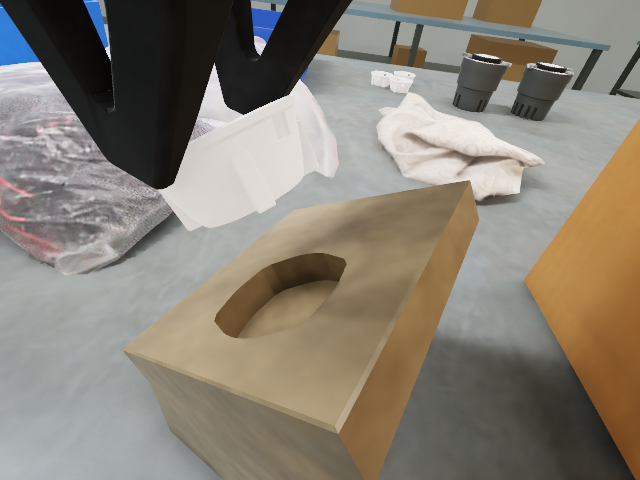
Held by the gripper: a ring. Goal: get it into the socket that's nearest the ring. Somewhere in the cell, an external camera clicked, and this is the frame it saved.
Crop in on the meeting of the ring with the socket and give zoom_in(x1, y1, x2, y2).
zoom_in(150, 40, 440, 330)
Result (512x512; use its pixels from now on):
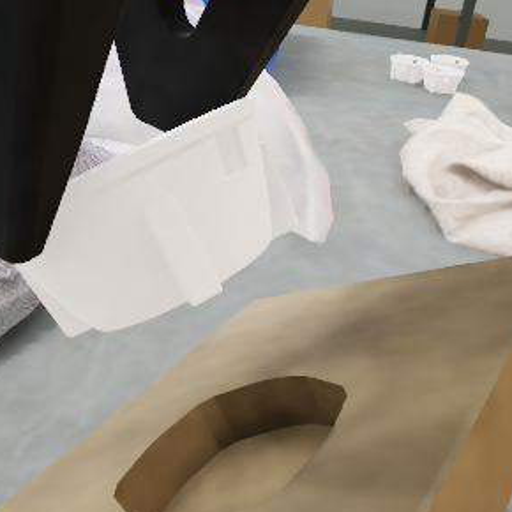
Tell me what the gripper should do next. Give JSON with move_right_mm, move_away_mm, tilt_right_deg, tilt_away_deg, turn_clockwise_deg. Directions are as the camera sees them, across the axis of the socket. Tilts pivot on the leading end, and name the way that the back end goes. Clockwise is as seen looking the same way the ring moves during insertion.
{"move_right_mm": -4.9, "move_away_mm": -1.9, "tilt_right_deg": 2, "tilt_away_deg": -1, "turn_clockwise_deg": 0}
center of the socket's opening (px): (229, 440)
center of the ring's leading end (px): (184, 280)
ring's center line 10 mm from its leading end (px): (148, 215)
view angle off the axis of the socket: 64°
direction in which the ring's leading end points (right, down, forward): [0.42, 0.83, 0.37]
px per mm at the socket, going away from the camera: 2.9
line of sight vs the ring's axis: 80°
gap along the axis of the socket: 2.5 cm
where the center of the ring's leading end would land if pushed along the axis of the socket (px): (255, 420)
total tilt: 2°
